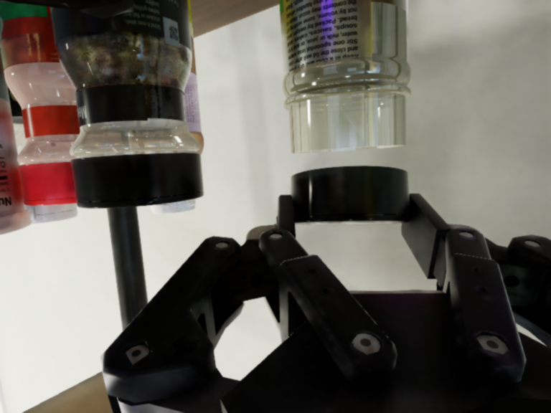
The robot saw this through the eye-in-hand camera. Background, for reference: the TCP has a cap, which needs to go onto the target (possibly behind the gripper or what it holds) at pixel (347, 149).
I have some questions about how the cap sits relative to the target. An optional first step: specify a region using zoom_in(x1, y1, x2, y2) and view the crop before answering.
zoom_in(260, 30, 470, 240)
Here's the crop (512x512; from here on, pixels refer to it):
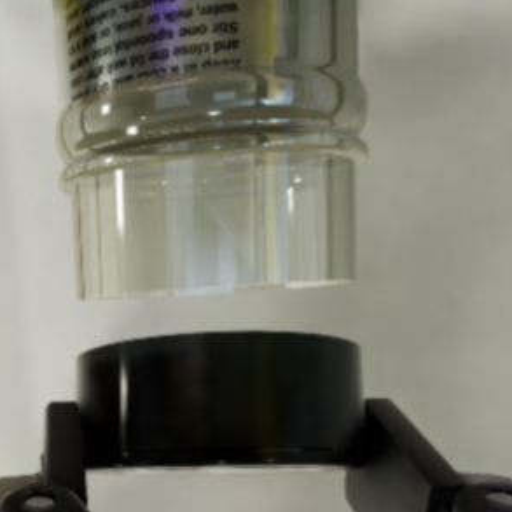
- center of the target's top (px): (212, 291)
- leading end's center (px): (213, 357)
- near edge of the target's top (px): (212, 287)
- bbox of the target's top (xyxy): [84, 281, 349, 300]
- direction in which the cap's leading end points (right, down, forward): [-0.01, -1.00, 0.08]
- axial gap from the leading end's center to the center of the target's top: 12.6 mm
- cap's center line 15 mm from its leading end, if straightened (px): (216, 433)
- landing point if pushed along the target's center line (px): (211, 292)

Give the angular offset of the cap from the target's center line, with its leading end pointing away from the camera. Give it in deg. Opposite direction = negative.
12

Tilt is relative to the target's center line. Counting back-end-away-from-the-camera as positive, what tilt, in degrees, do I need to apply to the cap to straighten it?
12 degrees
